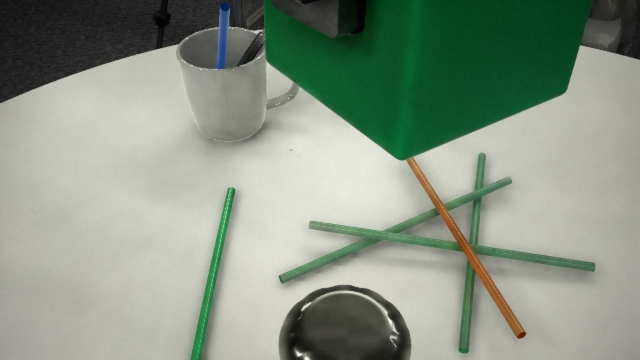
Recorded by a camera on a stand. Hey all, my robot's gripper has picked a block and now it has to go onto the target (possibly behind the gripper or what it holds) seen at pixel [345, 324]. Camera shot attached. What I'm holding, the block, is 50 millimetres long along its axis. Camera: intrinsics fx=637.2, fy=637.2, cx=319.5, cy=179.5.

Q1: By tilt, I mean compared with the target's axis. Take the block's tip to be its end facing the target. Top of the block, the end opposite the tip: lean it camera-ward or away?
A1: Camera-ward
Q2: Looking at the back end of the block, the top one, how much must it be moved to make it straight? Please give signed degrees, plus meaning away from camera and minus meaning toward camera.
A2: -3°
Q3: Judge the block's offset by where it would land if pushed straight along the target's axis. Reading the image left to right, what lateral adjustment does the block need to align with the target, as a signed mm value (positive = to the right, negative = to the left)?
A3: -13.3 mm
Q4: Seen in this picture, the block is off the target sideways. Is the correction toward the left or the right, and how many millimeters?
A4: Toward the left, 13.3 mm
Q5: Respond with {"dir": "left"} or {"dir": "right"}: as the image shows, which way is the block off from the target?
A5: {"dir": "right"}
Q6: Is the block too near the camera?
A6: No
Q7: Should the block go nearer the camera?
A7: Yes
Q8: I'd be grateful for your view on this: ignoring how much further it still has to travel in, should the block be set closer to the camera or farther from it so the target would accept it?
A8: closer
